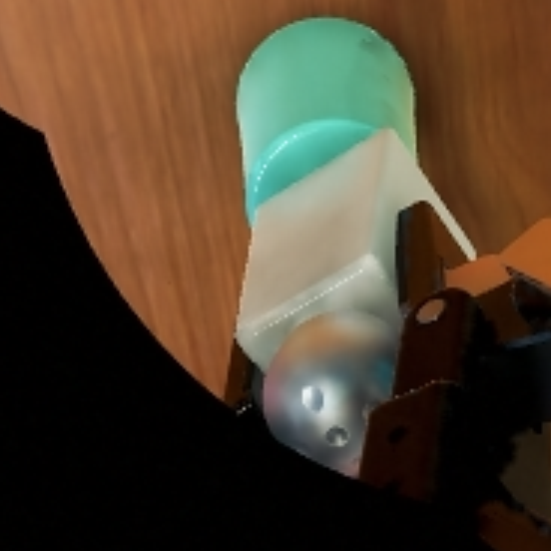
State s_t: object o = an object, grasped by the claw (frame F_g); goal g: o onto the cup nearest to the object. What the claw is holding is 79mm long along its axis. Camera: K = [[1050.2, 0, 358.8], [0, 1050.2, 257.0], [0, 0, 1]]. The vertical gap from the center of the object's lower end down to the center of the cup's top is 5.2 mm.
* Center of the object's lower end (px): [366, 230]
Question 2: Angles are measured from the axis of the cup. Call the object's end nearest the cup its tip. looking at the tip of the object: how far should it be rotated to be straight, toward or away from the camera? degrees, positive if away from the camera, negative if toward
-3°
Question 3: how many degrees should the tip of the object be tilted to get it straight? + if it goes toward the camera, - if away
+3°
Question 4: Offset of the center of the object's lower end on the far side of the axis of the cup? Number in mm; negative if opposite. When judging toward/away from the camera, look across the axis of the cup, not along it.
4.6
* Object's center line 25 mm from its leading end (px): [359, 280]
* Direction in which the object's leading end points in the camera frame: [0.06, -0.41, 0.91]
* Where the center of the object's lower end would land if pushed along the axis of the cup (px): [365, 220]
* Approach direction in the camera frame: [-0.06, -0.46, 0.89]
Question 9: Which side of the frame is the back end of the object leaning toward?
Left
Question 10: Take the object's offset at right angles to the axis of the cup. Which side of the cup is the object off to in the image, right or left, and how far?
Right, 6.4 mm
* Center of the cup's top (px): [334, 204]
